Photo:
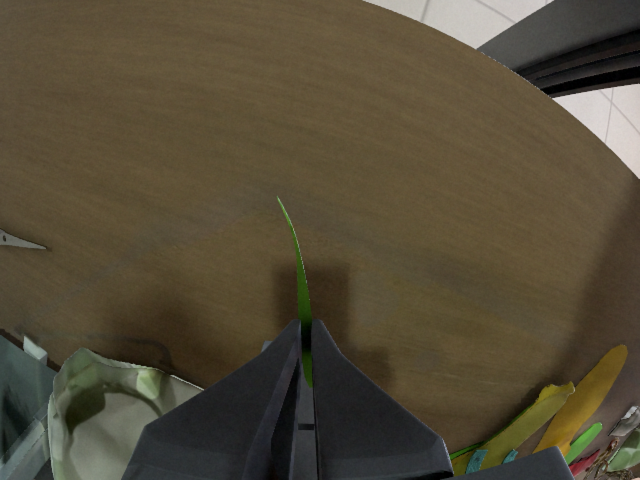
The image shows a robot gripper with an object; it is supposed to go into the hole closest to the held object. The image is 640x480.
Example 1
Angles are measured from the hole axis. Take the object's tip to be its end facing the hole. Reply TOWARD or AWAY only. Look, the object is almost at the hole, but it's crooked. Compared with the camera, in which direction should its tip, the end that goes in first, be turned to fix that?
TOWARD
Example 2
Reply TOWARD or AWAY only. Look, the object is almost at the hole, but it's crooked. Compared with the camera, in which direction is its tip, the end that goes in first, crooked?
AWAY
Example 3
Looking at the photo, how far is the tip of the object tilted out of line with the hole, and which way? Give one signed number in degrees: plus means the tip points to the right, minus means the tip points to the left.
5.5°
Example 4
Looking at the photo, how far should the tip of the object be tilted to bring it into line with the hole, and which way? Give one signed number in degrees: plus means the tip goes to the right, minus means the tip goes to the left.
-5.5°
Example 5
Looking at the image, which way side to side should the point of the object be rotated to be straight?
Left
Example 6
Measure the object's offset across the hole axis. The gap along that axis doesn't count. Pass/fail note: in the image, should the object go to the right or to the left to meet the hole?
To the left
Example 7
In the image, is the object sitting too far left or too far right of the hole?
Right
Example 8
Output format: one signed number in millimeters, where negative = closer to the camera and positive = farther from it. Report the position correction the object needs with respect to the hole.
-5.1
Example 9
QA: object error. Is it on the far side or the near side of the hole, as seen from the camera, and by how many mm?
Far side, 5.1 mm
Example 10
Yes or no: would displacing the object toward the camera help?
Yes
